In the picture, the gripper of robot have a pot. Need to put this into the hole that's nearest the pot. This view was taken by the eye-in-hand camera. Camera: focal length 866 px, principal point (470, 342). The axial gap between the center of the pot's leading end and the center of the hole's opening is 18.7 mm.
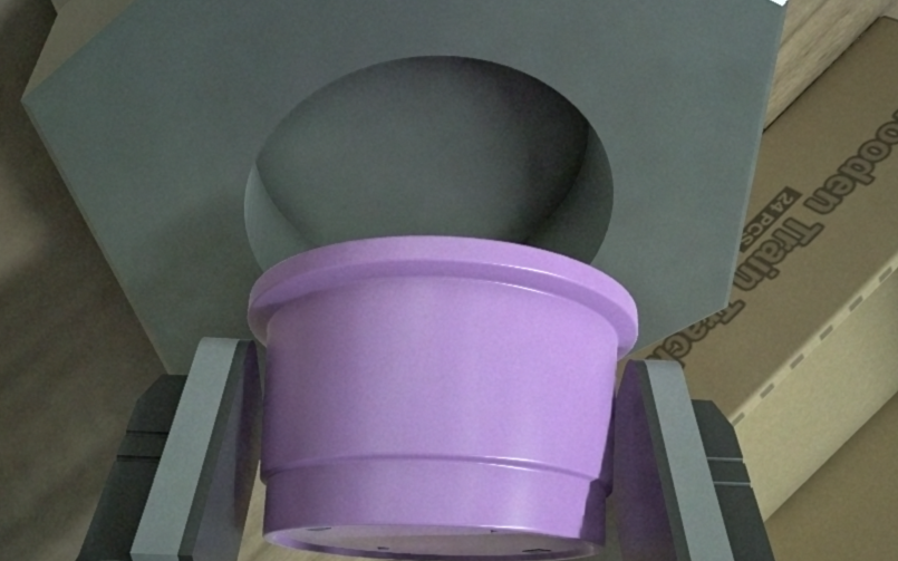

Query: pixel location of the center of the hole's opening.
(432, 223)
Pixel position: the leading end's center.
(444, 319)
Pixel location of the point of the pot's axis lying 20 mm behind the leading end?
(438, 448)
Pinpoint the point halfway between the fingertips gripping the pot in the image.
(439, 407)
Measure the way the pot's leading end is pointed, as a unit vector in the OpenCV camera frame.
[0.03, -0.94, 0.33]
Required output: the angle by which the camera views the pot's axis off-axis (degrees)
69°
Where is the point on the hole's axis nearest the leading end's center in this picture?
(442, 303)
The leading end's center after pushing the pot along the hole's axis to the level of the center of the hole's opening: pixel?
(434, 238)
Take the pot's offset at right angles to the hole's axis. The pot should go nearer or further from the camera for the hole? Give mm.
Nearer, 3 mm.
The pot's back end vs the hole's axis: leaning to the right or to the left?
Left
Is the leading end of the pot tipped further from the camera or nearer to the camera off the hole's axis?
Nearer
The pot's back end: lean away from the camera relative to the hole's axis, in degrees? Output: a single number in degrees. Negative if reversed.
23
